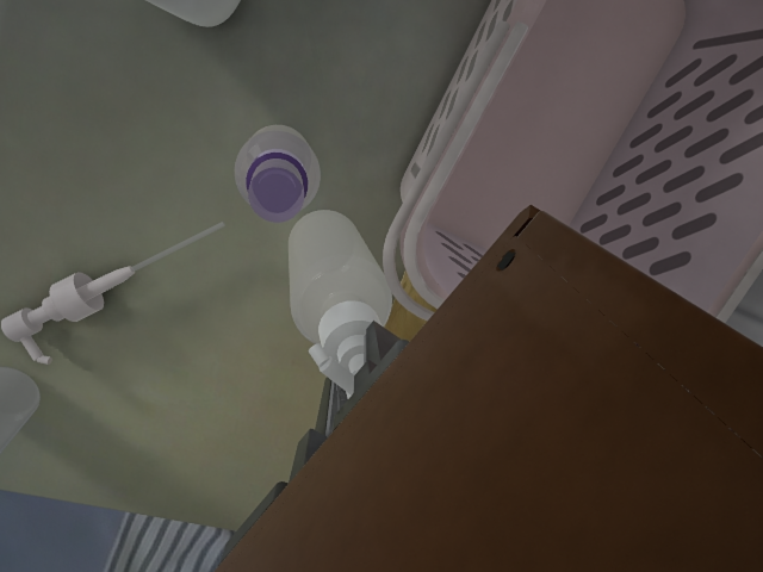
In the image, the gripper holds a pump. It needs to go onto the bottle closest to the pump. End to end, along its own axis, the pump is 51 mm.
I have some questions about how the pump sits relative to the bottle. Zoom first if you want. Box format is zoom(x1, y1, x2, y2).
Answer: zoom(290, 270, 410, 390)
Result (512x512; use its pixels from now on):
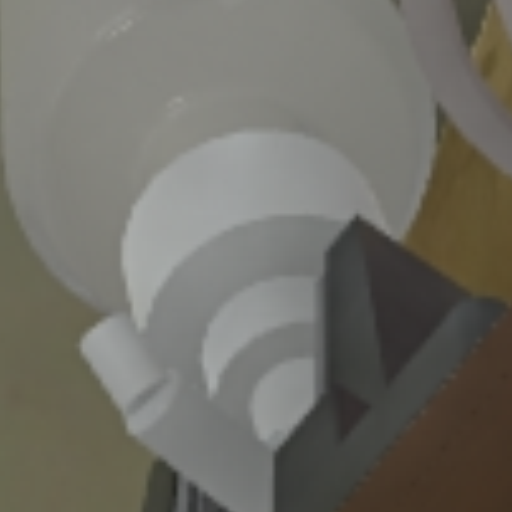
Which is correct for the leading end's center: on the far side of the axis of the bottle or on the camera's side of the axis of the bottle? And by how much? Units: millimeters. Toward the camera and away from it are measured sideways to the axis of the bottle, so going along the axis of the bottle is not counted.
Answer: Far side, 2 mm
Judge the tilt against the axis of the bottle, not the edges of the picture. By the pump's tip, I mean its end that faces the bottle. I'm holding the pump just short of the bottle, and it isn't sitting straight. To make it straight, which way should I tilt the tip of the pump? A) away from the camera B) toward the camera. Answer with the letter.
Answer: A
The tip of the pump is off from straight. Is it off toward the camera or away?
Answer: toward
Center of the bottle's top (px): (237, 187)
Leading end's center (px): (252, 243)
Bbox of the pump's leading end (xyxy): [121, 126, 380, 354]
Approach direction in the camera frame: [-0.18, -0.32, 0.93]
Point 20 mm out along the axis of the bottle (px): (261, 270)
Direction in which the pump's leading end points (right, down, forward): [-0.20, -0.43, 0.88]
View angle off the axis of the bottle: 23 deg
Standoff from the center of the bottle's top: 10 mm
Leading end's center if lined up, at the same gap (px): (248, 226)
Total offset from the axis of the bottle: 2 mm
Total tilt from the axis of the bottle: 7 deg
